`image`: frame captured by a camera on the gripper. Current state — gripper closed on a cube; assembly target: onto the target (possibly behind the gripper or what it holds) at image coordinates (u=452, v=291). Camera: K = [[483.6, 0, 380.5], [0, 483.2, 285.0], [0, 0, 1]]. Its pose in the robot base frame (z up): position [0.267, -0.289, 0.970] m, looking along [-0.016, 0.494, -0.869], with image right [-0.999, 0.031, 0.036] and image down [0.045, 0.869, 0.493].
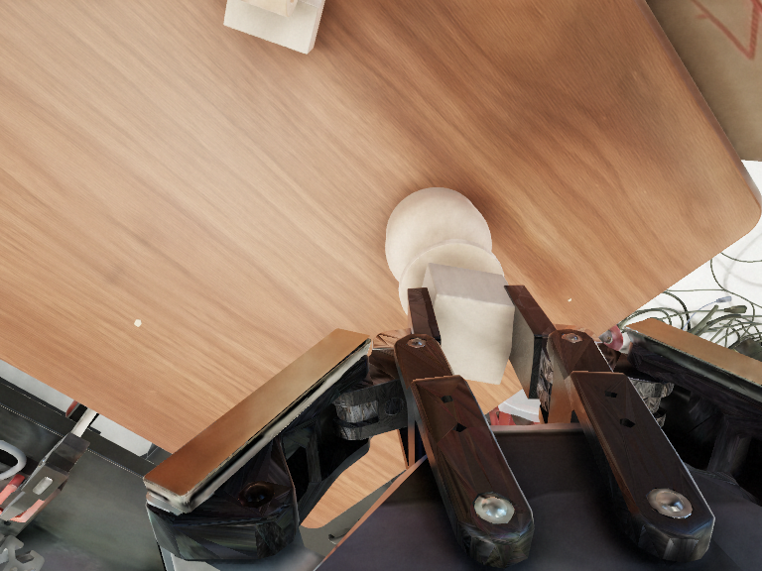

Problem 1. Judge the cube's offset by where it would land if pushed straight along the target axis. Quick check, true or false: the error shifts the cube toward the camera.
False
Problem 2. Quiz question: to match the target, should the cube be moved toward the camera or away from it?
Toward it
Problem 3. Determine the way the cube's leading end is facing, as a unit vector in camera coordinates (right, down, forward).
[0.01, -0.37, 0.93]
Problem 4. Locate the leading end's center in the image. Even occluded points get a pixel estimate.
[456, 302]
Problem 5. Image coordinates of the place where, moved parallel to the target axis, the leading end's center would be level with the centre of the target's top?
[453, 295]
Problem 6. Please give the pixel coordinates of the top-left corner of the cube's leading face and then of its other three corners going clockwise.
[427, 260], [503, 274], [482, 342], [411, 330]
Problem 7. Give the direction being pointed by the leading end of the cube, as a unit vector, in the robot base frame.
[-0.04, 0.13, -0.99]
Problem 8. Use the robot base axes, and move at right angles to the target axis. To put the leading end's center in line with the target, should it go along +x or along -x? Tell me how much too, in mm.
+x, 0.5 mm
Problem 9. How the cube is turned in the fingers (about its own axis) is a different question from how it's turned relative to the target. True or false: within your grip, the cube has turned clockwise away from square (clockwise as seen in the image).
True
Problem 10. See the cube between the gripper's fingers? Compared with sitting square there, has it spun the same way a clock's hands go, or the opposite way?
It has spun the same way as a clock's hands, by 13°.
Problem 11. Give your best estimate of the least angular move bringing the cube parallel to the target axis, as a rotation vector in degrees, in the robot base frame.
[-8, -2, 0]
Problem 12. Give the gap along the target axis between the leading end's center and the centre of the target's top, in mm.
5.2 mm
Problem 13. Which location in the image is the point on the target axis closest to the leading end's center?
[454, 298]
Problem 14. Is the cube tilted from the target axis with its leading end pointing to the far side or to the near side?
far side
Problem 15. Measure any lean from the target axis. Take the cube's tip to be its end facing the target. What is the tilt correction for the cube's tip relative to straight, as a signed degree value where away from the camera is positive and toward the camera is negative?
-8°
